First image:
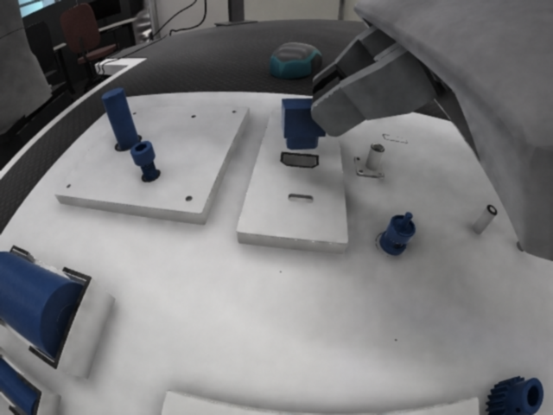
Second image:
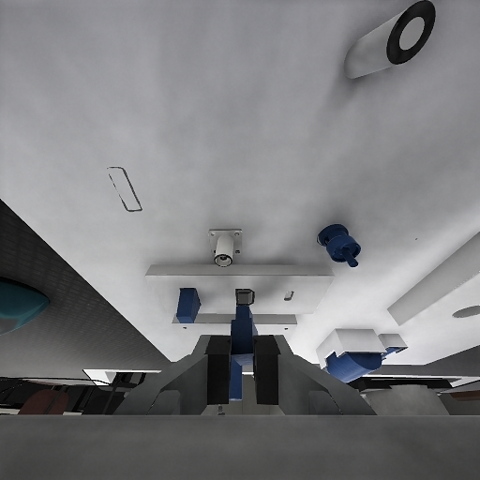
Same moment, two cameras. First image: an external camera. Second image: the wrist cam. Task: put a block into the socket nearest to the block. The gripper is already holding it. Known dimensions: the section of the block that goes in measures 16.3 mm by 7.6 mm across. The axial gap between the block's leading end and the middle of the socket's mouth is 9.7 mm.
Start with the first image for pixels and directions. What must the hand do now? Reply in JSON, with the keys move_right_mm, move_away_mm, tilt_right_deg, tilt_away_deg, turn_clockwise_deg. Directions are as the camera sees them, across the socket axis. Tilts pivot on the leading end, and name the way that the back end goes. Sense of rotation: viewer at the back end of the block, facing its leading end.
{"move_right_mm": -0.3, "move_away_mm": -0.3, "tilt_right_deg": 1, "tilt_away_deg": 1, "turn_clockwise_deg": 14}
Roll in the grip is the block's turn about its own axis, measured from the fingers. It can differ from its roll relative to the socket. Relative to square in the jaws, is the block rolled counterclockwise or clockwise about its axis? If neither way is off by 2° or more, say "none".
counterclockwise
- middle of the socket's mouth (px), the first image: (299, 160)
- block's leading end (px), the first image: (301, 145)
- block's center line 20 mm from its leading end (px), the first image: (304, 111)
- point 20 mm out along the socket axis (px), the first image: (302, 128)
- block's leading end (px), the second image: (245, 311)
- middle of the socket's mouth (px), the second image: (245, 297)
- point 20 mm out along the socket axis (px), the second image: (245, 329)
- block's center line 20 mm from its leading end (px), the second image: (245, 348)
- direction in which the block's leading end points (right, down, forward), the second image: [0.00, -0.64, 0.77]
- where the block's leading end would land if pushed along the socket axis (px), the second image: (244, 297)
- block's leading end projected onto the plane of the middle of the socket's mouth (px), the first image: (300, 159)
